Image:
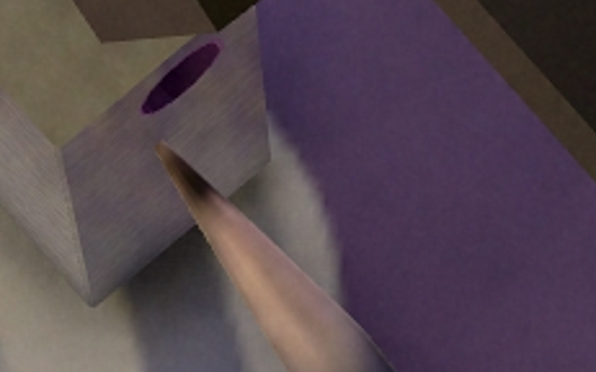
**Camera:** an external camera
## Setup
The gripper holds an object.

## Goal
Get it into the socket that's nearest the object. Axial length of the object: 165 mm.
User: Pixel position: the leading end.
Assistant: (158, 143)
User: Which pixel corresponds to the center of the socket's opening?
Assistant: (181, 77)
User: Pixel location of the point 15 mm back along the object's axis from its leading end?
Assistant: (273, 287)
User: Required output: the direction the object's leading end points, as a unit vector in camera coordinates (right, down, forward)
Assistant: [-0.63, -0.78, 0.05]
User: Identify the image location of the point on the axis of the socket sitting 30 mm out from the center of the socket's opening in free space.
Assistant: (423, 345)
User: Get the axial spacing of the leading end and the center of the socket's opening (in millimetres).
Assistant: 3
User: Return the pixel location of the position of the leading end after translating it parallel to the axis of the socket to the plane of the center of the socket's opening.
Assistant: (132, 115)
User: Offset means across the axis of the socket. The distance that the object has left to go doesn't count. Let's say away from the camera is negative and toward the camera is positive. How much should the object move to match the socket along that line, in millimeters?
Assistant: -2 mm
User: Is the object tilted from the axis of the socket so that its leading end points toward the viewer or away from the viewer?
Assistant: toward
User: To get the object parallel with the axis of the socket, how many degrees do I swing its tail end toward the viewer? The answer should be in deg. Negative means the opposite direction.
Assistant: 10.7
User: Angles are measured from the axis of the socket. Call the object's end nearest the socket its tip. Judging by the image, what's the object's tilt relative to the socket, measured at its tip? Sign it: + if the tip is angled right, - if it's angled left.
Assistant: 3.3°
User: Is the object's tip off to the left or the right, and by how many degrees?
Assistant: The right, 3.3°
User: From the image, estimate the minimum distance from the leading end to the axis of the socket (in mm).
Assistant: 5
